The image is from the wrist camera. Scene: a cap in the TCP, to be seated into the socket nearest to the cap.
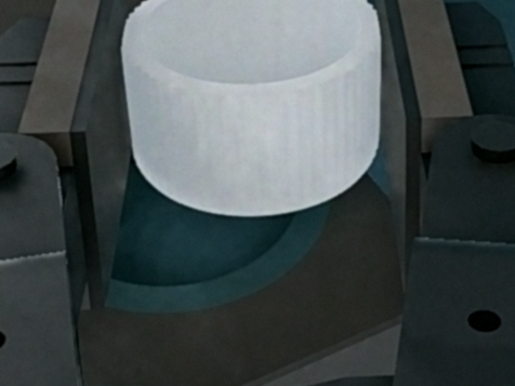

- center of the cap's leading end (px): (256, 149)
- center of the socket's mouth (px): (170, 187)
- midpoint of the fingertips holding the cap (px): (252, 63)
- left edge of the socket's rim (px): (40, 192)
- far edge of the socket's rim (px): (171, 101)
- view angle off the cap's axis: 57 degrees
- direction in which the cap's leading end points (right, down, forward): [0.02, 0.90, 0.44]
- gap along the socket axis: 0.9 cm
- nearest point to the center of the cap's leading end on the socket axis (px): (168, 135)
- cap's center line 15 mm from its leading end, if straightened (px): (256, 57)
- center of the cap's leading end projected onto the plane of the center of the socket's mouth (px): (256, 202)
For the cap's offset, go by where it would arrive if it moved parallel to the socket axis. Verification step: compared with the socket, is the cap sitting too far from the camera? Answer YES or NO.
NO
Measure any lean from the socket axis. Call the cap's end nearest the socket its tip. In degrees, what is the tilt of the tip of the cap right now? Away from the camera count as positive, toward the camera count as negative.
-10°
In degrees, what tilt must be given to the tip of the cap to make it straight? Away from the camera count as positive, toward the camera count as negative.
+10°
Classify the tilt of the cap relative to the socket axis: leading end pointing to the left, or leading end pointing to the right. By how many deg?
right, 2 degrees
